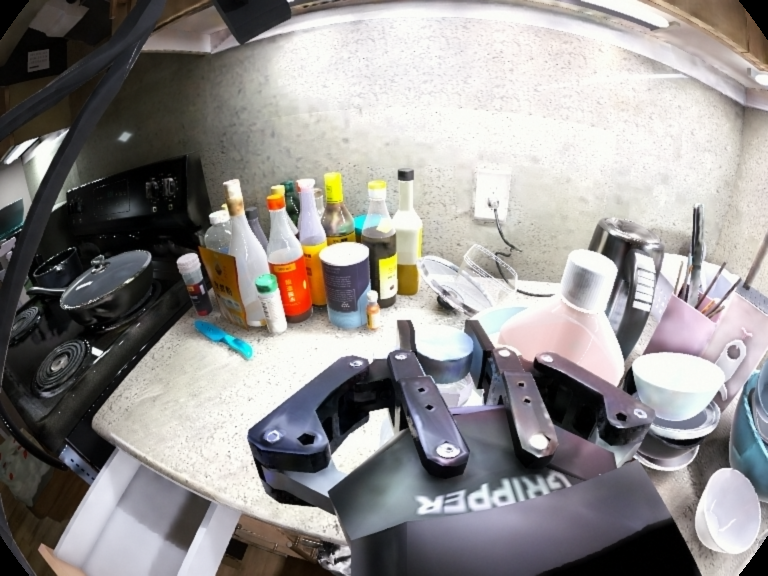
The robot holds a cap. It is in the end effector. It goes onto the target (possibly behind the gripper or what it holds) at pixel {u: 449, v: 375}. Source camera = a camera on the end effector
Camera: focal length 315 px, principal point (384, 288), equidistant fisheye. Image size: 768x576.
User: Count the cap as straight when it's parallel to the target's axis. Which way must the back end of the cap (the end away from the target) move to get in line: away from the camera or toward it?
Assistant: Toward it
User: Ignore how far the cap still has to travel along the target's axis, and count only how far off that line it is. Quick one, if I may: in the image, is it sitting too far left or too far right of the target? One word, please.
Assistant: left
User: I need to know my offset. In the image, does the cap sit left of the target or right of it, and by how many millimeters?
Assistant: Left of it, 6 mm
